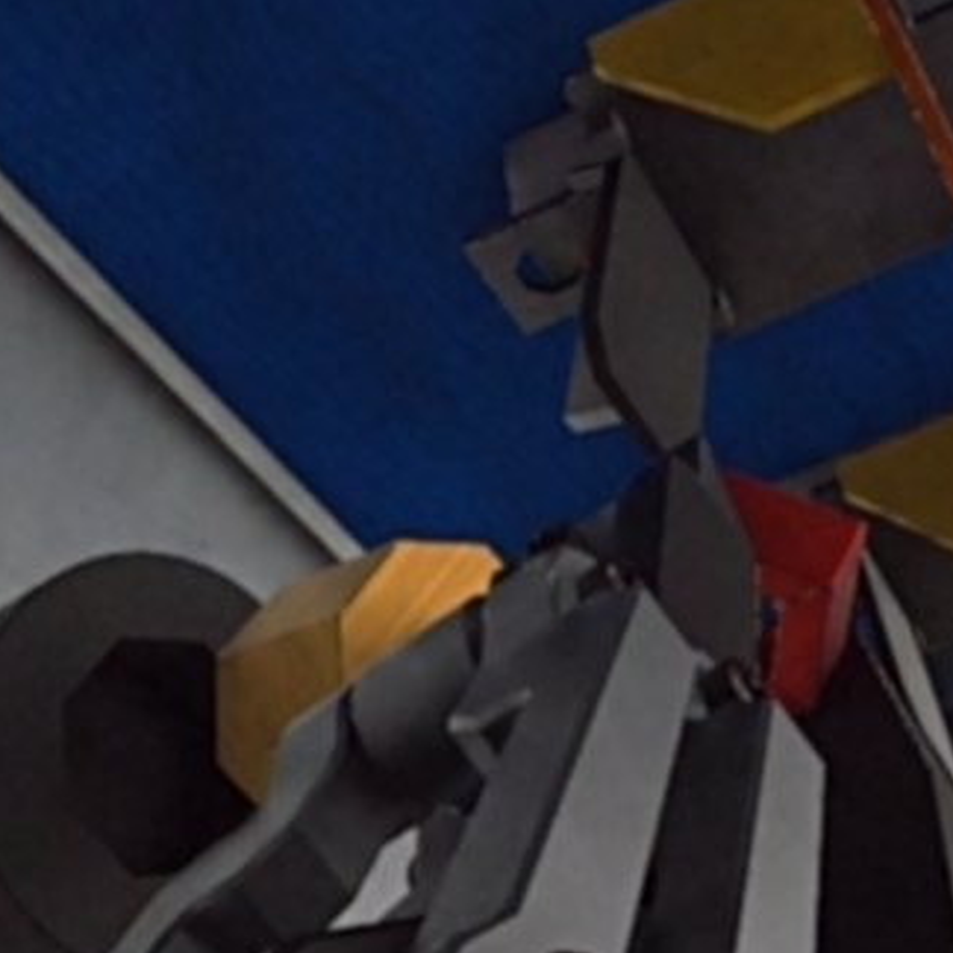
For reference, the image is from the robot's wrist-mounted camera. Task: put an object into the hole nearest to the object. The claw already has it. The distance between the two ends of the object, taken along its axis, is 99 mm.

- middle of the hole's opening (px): [170, 752]
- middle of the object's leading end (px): [324, 706]
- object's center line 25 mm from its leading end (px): [425, 677]
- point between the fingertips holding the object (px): [751, 539]
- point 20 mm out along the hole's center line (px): [255, 712]
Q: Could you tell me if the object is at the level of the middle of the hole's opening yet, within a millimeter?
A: no
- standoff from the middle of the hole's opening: 27.0 mm
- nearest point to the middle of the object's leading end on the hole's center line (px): [286, 697]
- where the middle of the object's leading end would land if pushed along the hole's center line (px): [208, 760]
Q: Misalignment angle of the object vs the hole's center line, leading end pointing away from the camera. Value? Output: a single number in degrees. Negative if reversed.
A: 10.7
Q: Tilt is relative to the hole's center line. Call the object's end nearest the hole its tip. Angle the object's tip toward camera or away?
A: toward
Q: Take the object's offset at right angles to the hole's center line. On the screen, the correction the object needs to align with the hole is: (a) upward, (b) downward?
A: (a) upward
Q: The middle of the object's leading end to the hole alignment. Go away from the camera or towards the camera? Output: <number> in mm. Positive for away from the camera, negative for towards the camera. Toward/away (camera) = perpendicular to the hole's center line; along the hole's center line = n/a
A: -5.6
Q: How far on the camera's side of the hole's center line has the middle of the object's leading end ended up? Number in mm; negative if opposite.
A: -5.6
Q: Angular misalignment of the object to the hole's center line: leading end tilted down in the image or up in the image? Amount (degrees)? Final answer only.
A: 4.5° up
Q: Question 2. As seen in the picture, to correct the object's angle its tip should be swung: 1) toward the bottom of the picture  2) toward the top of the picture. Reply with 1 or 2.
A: 1
